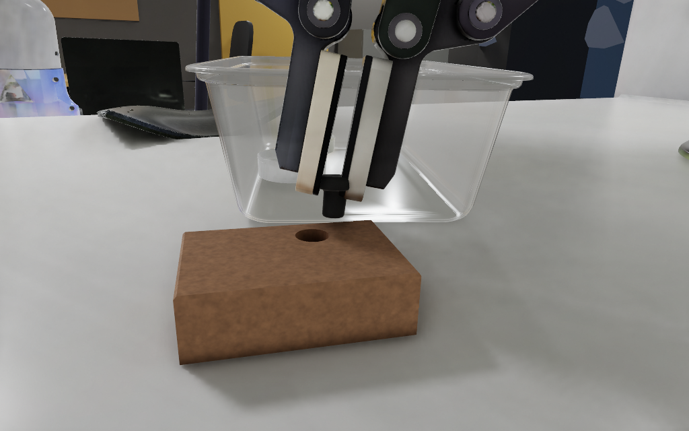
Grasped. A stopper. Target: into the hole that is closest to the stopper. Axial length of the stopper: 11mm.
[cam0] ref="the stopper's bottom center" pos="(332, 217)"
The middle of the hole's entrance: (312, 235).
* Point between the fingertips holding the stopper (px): (329, 190)
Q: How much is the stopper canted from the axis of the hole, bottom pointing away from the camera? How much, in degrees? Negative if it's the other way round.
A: -8
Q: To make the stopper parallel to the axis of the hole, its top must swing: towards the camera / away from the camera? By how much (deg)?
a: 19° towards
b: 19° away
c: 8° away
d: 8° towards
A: d
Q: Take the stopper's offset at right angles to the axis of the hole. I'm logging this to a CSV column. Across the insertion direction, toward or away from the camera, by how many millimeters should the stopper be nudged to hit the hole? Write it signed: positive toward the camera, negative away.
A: 6.7
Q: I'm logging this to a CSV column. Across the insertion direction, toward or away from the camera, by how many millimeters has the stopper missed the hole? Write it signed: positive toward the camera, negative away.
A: -6.7
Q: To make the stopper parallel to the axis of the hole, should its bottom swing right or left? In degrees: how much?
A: Right, 4°
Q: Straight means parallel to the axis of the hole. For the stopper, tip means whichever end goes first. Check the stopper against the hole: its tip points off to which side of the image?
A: Left
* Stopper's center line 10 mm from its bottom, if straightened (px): (333, 181)
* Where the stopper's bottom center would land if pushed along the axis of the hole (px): (332, 226)
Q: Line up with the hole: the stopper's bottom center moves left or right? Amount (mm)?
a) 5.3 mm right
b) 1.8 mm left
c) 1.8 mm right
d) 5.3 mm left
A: d
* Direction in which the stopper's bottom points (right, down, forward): [-0.09, 0.98, 0.19]
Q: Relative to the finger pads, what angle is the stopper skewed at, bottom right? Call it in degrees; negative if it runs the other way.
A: 6
